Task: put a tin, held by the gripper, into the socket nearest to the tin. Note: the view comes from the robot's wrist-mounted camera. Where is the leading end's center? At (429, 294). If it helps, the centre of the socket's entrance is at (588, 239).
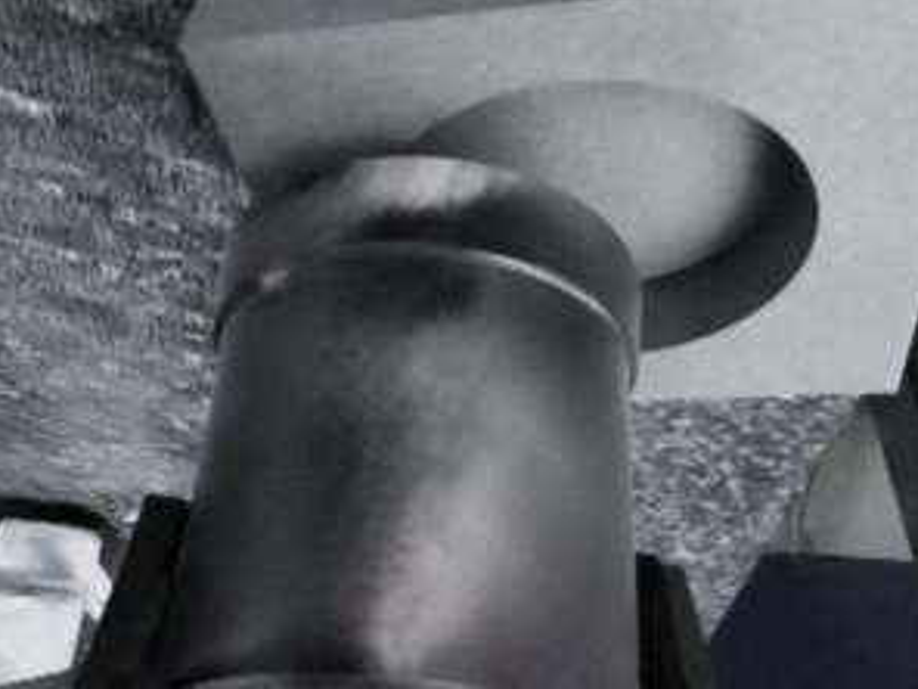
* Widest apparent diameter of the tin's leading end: 418 px
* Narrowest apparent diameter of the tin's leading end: 244 px
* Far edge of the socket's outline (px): (575, 357)
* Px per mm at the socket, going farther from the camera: 3.5
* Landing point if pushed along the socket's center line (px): (432, 255)
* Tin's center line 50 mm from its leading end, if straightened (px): (402, 590)

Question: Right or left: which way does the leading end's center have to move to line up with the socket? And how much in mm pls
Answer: Right, 29 mm

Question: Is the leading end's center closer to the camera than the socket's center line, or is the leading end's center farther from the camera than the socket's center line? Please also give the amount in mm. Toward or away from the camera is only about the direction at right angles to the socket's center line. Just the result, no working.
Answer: Farther, 6 mm

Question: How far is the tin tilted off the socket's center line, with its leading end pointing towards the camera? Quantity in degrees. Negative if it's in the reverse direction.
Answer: -0.1

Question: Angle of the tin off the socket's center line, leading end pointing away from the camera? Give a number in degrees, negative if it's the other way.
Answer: 0.1
